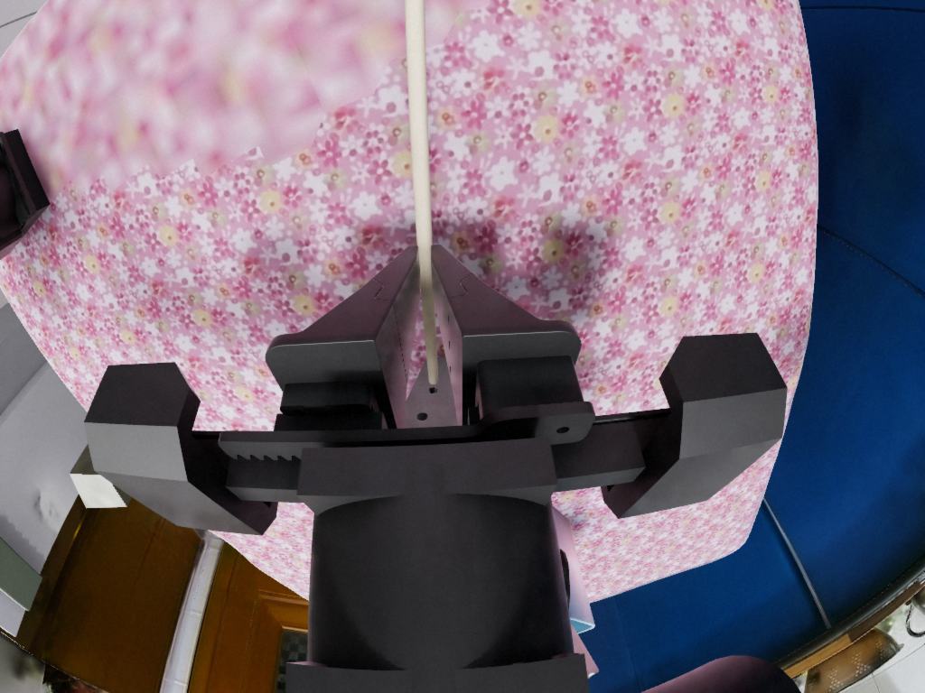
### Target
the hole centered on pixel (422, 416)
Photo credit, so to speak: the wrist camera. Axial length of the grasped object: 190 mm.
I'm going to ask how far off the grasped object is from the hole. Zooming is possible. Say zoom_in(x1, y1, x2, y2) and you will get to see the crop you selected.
zoom_in(360, 300, 500, 440)
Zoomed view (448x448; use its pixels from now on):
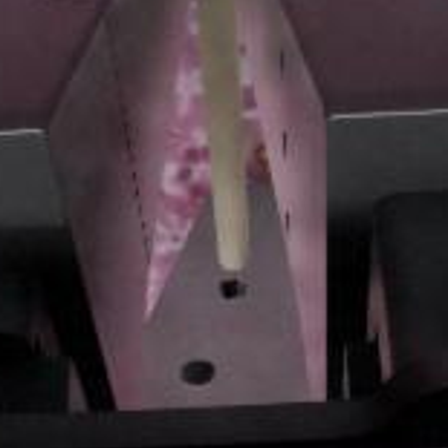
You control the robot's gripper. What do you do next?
Shift the grasped object 7.2 mm left and 1.7 mm towards the camera. Then push it straight in.
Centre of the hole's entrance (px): [197, 372]
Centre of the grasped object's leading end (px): [234, 262]
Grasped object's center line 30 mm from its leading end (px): [222, 89]
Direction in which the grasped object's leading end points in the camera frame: [0.01, 0.82, 0.57]
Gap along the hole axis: 19.8 mm
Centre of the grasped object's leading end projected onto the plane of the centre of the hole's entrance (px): [242, 360]
